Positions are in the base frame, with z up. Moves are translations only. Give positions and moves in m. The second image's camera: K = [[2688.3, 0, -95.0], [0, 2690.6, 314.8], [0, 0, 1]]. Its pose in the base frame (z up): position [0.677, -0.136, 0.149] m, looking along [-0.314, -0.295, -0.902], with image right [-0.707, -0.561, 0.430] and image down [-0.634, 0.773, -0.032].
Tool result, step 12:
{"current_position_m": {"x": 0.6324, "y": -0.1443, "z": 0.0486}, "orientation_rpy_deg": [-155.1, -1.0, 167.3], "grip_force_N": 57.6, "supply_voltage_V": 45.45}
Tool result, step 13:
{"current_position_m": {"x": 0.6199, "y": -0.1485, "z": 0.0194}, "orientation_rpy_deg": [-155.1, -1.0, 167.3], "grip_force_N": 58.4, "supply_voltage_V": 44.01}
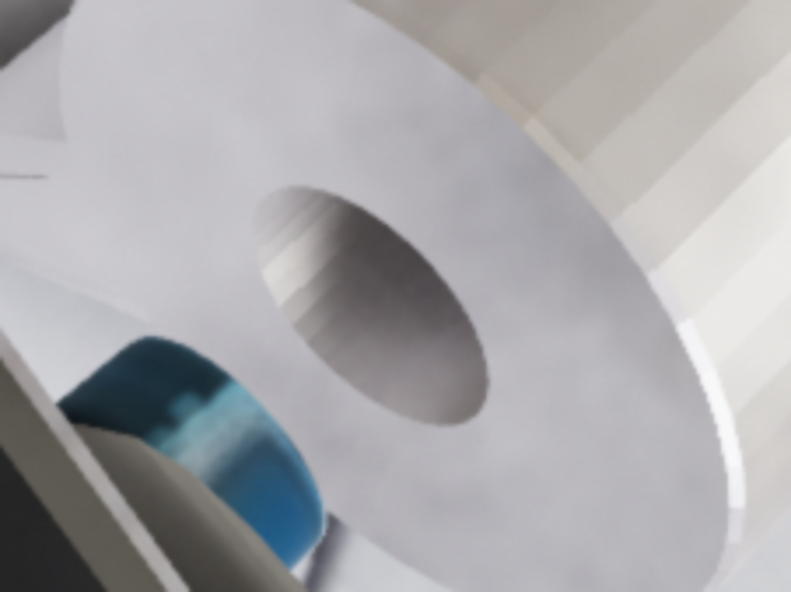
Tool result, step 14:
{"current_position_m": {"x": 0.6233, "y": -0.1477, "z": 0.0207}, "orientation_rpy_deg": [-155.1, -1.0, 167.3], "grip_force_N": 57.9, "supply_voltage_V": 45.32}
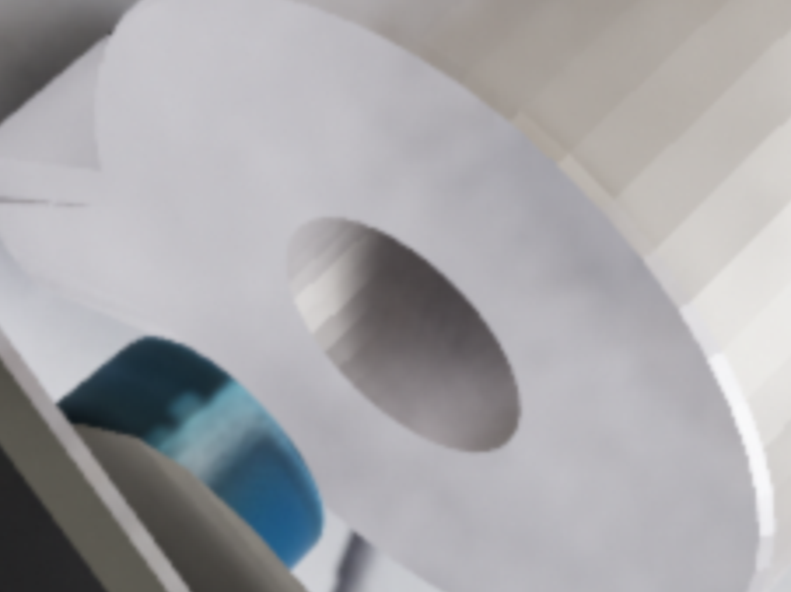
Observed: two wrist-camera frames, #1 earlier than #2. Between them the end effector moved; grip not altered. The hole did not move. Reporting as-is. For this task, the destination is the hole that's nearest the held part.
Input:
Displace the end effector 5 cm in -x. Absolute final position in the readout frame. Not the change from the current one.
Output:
{"x": 0.5733, "y": -0.1477, "z": 0.0207}
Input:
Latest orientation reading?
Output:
[-155.1, -1.0, 167.3]
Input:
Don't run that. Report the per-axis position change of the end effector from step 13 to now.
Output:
{"x": 0.0034, "y": 0.0008, "z": 0.0013}
